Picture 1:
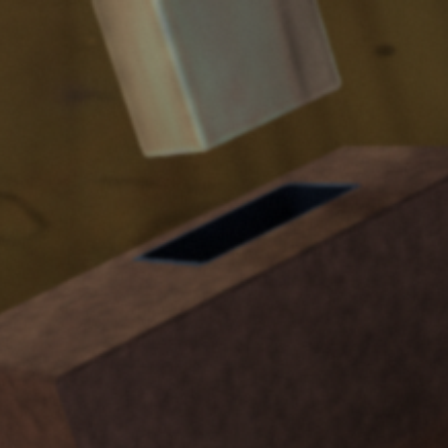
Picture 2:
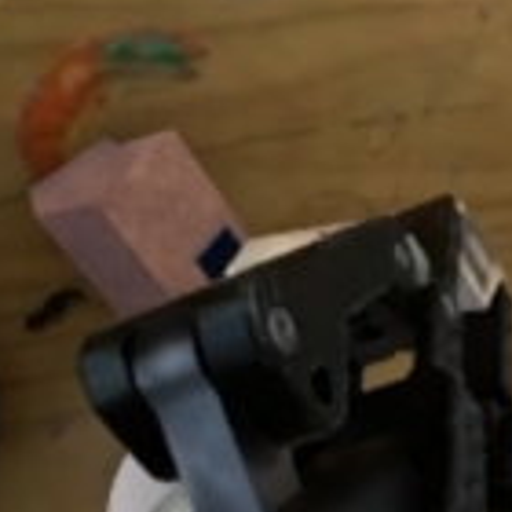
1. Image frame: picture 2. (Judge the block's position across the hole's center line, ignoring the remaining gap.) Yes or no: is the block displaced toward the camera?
Yes

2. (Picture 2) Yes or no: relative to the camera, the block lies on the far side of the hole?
No

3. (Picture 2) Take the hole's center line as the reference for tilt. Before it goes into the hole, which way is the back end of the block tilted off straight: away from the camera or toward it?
The back end is tilted 2° away from the camera.

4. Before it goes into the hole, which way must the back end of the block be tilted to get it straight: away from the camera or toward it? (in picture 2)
The back end must be tilted 2° toward the camera.

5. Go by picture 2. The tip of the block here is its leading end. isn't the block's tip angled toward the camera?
yes

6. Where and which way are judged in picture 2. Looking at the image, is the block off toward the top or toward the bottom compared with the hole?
It's off toward the bottom of the image.

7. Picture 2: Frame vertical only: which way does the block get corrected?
Toward the top
